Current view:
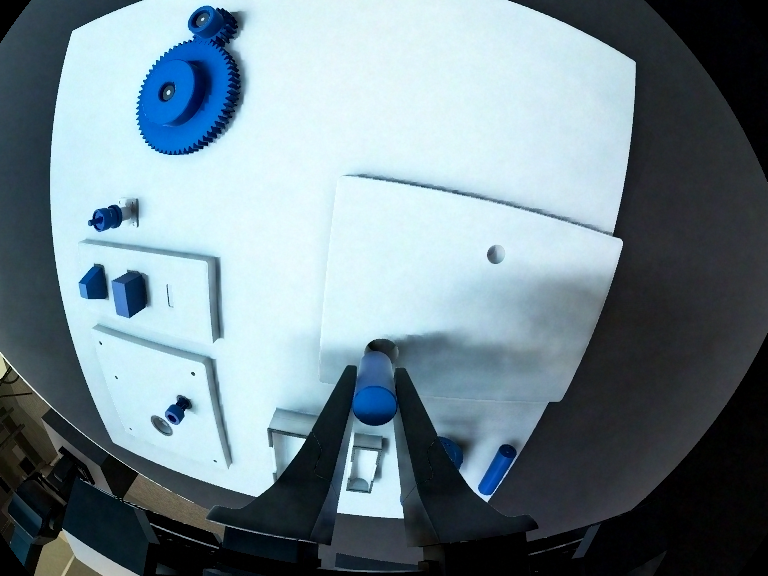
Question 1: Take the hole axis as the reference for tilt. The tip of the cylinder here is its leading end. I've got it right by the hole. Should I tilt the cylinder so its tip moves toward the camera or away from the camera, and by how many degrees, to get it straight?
Tip toward the camera, 17°
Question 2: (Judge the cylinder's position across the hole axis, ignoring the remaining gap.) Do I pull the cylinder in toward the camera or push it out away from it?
Pull it in toward the camera, 5 mm.
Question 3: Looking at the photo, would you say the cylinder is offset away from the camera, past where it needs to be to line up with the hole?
Yes
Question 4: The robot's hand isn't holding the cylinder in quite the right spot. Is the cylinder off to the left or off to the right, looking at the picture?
It's off to the left.
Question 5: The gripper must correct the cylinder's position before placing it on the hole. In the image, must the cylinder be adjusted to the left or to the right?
To the right
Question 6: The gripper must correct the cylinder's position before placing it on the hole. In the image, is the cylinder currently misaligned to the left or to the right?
To the left
